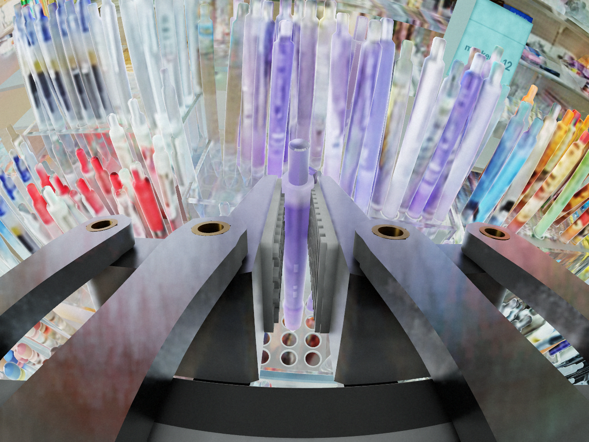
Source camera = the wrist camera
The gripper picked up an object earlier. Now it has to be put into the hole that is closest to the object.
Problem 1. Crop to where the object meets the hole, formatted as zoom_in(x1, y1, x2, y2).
zoom_in(230, 290, 330, 390)
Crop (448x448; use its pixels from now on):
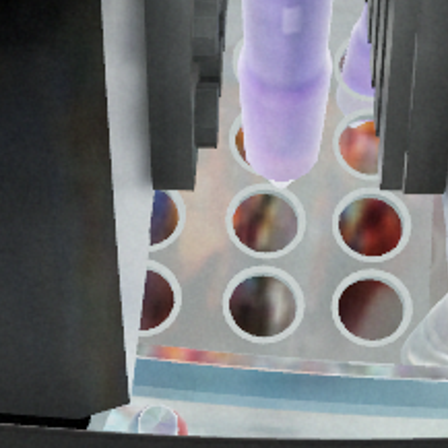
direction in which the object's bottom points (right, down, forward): [-0.02, 0.65, 0.76]
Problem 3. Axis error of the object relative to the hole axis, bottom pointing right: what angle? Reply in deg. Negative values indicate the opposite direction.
+4
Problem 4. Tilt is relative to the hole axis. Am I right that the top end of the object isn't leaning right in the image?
Yes
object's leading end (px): [280, 184]
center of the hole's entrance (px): [265, 220]
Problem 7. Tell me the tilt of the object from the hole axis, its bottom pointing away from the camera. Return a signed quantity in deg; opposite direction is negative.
-1
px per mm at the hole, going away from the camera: 5.5
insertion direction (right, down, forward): [-0.08, 0.61, 0.79]
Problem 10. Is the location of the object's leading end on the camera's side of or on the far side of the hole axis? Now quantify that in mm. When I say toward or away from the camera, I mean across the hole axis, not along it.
camera's side, 3.1 mm
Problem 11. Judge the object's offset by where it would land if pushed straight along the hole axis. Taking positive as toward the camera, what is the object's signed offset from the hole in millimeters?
+3.1 mm
